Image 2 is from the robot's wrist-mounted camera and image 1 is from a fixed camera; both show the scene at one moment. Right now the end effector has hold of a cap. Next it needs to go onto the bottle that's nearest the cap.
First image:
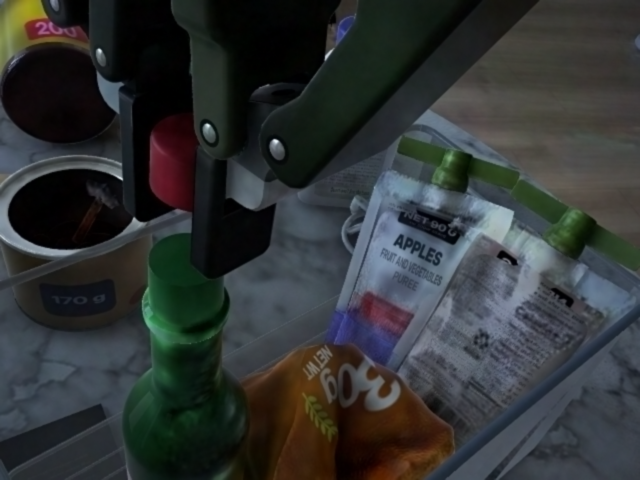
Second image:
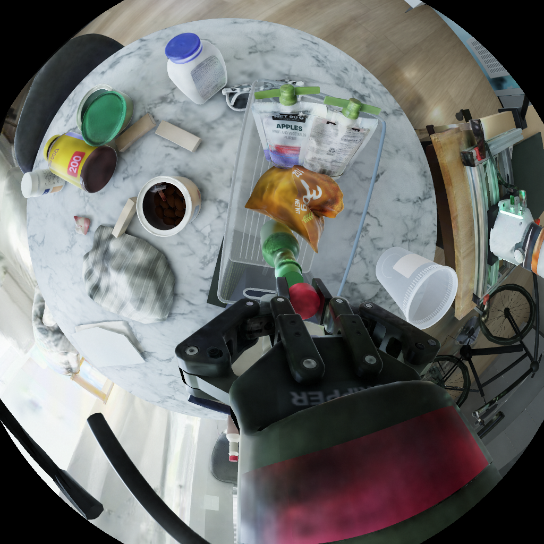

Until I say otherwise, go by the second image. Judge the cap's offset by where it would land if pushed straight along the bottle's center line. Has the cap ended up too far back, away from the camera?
No

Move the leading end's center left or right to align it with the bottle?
Left

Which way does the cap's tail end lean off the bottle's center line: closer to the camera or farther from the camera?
Closer

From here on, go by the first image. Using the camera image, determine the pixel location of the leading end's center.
(198, 184)

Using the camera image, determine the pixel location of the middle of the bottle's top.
(186, 258)

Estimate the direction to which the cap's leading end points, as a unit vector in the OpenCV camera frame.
[-0.19, 0.75, 0.63]

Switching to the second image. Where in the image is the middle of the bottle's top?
(291, 282)

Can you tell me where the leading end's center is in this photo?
(300, 297)

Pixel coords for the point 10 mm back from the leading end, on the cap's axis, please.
(303, 303)

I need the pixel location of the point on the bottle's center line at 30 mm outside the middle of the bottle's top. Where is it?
(297, 301)

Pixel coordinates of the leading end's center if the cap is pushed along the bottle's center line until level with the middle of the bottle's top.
(294, 280)

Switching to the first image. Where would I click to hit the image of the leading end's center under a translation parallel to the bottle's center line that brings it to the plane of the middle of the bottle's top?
(197, 259)
